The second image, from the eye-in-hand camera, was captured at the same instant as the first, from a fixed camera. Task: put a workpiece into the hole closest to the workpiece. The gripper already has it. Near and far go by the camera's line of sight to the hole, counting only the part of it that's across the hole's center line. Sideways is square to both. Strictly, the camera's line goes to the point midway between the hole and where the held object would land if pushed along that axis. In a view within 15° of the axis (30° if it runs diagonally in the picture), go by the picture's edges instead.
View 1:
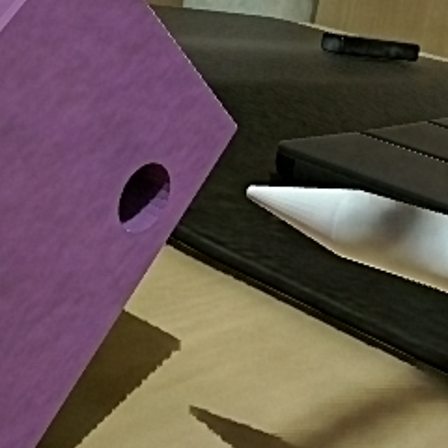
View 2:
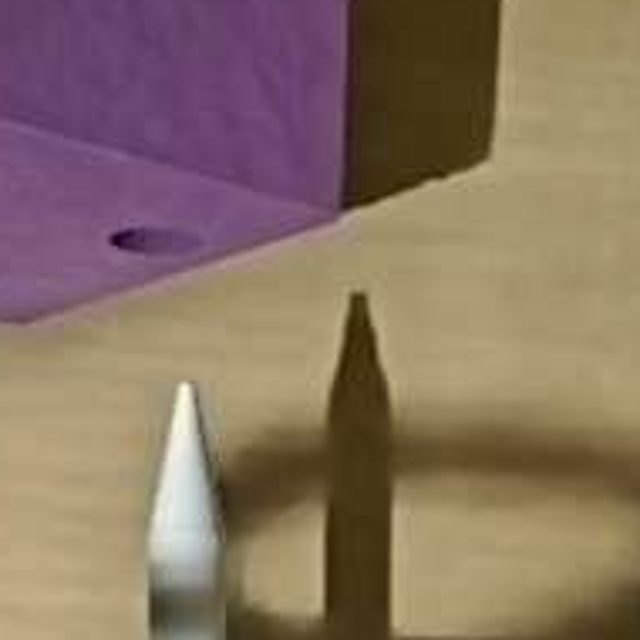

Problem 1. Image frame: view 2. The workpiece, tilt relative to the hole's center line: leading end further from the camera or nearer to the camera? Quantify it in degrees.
4° further
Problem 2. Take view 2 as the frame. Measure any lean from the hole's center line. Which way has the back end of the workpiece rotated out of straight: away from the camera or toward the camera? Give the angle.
Toward the camera, 4°
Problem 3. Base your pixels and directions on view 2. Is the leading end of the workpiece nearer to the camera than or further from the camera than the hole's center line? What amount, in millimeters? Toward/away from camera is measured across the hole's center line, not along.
5.6 mm nearer
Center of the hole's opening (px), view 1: [145, 197]
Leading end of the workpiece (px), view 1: [248, 191]
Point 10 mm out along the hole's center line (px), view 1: [195, 219]
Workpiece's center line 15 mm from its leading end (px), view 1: [337, 218]
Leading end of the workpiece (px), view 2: [187, 381]
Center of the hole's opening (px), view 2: [156, 242]
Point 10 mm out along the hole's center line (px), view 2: [155, 336]
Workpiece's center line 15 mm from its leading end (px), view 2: [186, 519]
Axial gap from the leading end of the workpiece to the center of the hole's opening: 15.6 mm
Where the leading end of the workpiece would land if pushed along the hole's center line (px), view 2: [188, 228]
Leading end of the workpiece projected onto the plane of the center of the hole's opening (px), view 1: [168, 159]
